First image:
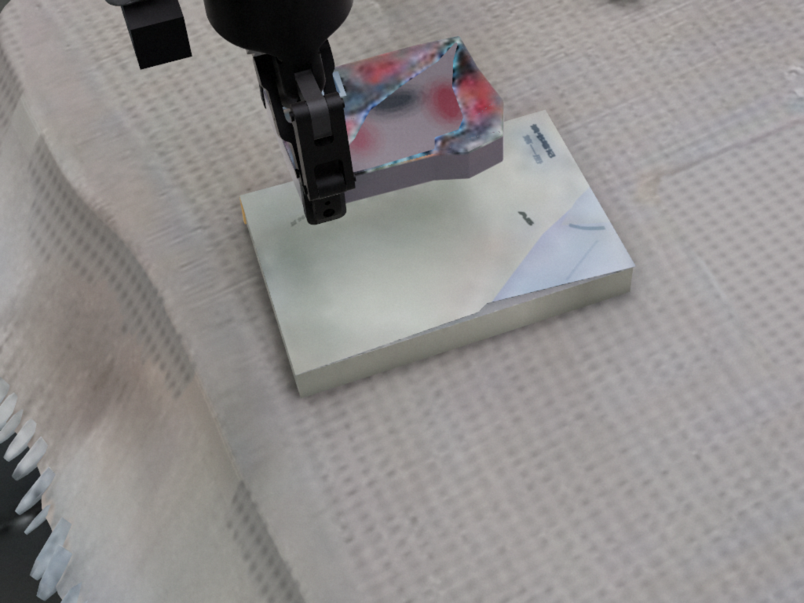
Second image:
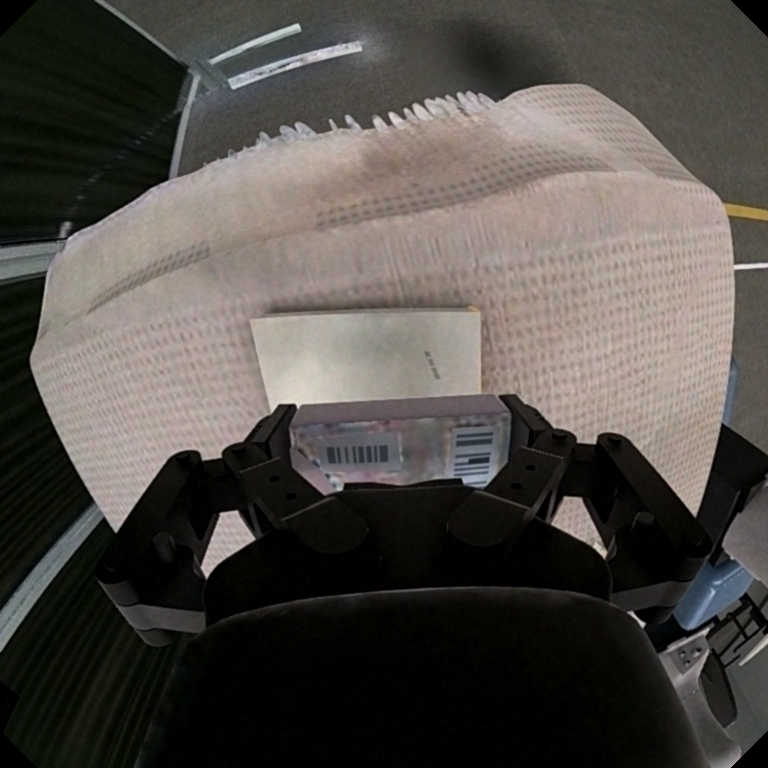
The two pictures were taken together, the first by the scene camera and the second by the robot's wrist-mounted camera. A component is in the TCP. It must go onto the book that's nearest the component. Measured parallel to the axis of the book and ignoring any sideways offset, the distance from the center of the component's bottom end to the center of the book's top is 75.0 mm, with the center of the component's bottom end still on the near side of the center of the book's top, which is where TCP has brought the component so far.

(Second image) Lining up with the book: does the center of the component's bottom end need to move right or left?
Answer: Left
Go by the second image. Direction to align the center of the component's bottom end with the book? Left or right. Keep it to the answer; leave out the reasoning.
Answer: Left
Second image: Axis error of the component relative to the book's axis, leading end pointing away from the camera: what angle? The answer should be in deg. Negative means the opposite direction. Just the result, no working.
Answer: 1
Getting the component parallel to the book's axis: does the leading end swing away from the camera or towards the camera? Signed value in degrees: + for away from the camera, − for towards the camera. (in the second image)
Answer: -1
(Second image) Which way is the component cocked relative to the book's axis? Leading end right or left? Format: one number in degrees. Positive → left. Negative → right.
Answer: 1
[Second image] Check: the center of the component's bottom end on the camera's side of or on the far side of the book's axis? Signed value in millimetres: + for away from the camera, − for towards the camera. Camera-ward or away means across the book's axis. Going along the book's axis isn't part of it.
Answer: -16.5
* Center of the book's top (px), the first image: (428, 233)
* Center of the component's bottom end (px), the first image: (392, 139)
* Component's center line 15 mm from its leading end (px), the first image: (390, 120)
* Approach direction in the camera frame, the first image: [0.03, 0.62, 0.78]
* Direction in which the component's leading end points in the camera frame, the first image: [0.06, 0.63, 0.78]
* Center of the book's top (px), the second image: (378, 459)
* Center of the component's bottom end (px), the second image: (396, 512)
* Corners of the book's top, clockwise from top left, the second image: (250, 320), (481, 300), (470, 552), (308, 561)
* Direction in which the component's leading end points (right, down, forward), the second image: [-0.02, -0.33, 0.94]
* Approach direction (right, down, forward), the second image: [0.00, -0.35, 0.94]
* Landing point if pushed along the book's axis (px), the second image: (392, 438)
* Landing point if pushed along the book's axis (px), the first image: (397, 227)
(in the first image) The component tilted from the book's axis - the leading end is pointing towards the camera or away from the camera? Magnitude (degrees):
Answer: 1° towards
